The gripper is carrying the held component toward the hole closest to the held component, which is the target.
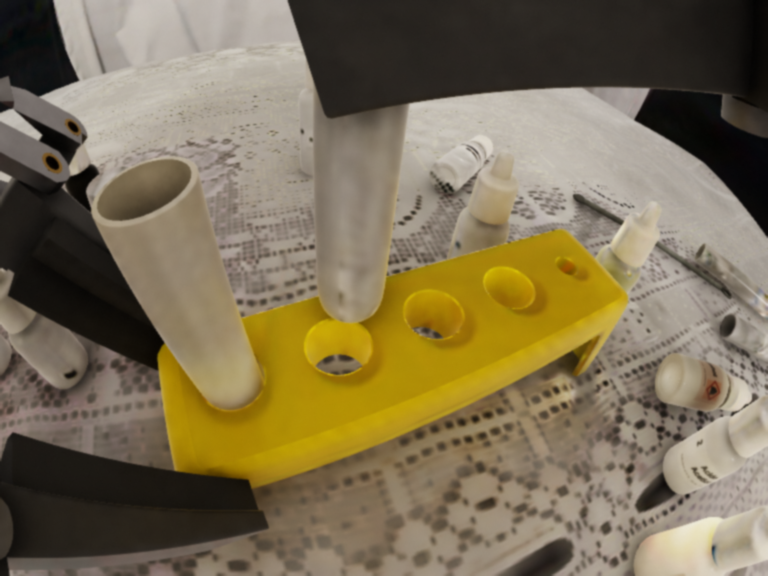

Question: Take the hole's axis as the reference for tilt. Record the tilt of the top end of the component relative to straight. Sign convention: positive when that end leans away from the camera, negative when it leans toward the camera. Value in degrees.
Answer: 5°
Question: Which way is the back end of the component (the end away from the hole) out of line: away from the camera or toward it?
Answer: Away from the camera
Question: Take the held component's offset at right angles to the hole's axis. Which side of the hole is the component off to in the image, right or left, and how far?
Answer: Right, 2.7 mm
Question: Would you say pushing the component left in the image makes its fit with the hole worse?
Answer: No
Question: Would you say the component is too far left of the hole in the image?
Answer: No
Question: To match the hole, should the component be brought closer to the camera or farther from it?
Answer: Closer
